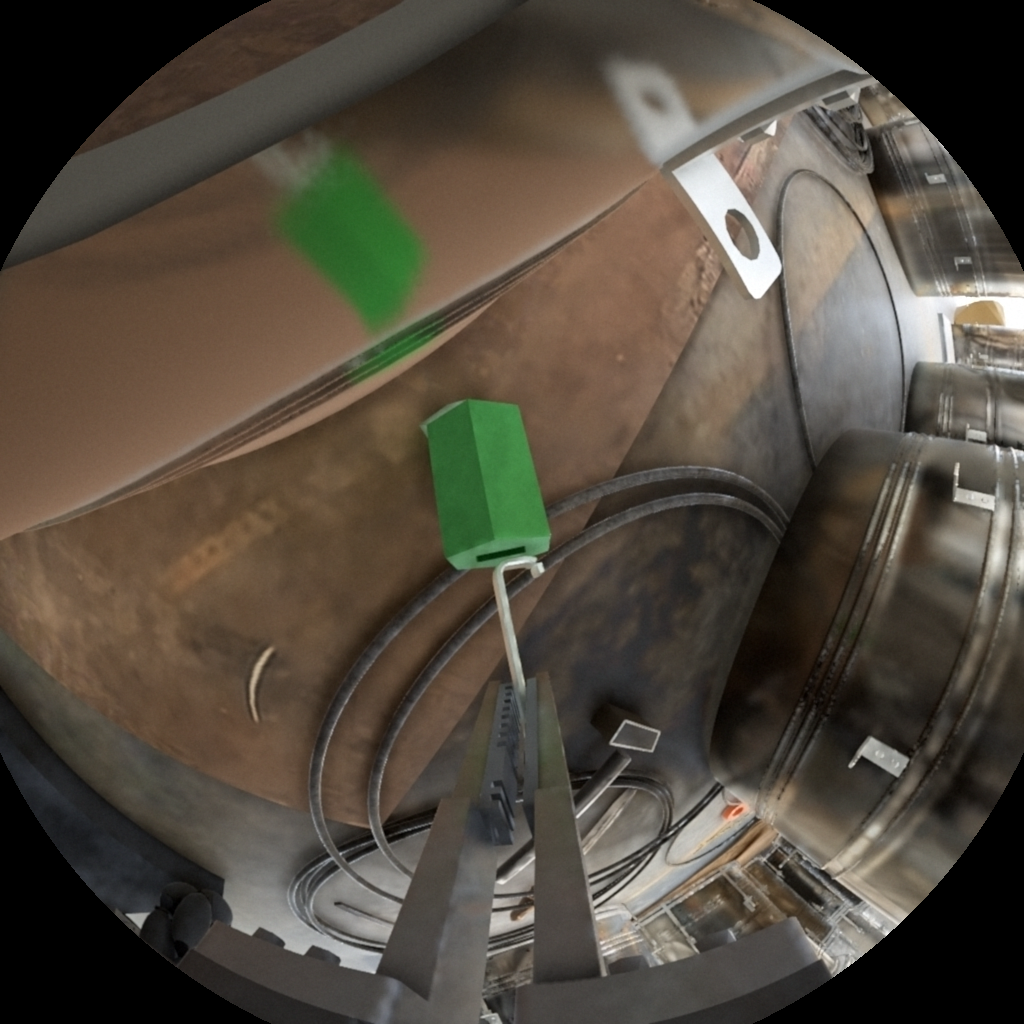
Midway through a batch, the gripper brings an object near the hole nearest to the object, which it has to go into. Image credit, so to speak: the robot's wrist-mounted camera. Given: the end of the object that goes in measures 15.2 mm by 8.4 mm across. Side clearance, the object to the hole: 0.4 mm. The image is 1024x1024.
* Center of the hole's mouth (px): (500, 554)
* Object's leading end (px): (514, 559)
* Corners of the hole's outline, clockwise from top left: (472, 556), (525, 545), (526, 552), (477, 562)
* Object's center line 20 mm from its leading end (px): (527, 622)
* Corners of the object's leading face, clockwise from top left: (497, 559), (536, 552), (531, 559), (494, 565)
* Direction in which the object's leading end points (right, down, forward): [-0.19, -0.93, 0.32]
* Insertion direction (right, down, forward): [-0.20, -0.92, 0.33]
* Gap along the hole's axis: 2.3 mm
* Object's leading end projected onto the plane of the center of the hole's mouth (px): (513, 552)
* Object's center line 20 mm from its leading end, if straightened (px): (528, 622)
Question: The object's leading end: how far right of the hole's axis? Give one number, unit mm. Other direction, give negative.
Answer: 4.1
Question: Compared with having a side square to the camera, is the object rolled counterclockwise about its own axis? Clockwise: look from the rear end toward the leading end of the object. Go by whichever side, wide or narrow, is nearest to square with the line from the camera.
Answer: No
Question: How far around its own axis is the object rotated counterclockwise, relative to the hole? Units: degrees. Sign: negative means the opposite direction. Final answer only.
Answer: -12
